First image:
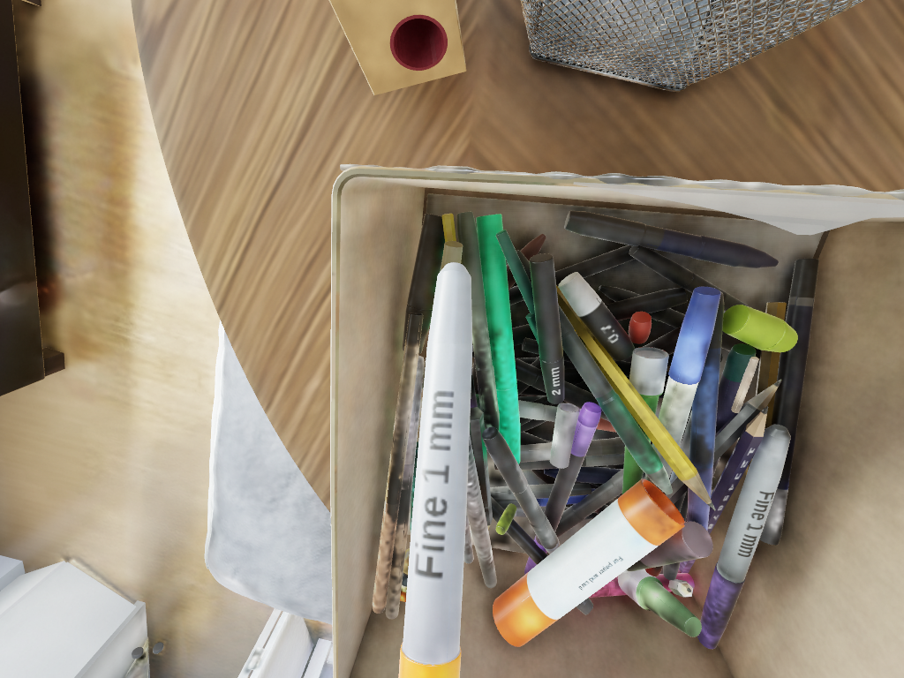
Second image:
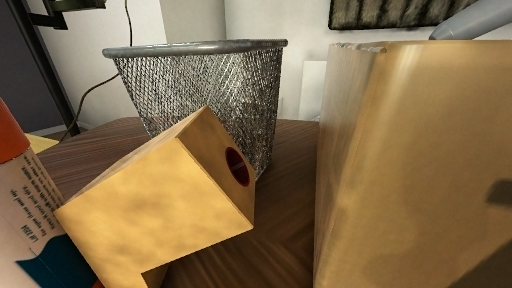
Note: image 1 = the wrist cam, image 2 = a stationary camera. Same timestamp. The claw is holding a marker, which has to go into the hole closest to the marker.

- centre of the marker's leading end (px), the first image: (455, 266)
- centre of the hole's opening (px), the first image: (419, 44)
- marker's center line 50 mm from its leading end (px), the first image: (442, 468)
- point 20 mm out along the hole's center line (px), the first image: (425, 96)
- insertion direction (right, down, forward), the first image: [-0.11, -0.97, 0.22]
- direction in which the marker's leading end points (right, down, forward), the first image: [0.06, -0.97, 0.23]
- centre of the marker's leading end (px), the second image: (432, 42)
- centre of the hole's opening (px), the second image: (238, 166)
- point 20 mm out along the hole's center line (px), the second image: (279, 145)
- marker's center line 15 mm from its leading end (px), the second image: (493, 11)
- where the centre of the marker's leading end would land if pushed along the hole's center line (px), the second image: (231, 150)
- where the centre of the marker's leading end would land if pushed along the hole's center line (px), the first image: (425, 22)

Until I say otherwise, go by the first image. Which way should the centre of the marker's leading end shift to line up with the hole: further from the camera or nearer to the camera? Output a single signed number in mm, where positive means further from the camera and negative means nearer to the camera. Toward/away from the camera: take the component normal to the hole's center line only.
7

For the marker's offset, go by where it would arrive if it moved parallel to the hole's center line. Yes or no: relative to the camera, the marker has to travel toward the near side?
No

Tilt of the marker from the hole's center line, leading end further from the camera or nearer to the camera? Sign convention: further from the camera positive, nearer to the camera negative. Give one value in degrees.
1.2

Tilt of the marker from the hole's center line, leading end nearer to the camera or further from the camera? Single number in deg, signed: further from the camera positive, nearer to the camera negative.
1.2

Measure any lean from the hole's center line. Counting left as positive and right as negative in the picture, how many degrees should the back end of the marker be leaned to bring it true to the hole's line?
-9.8°

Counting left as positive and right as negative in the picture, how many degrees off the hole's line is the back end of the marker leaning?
9.8°
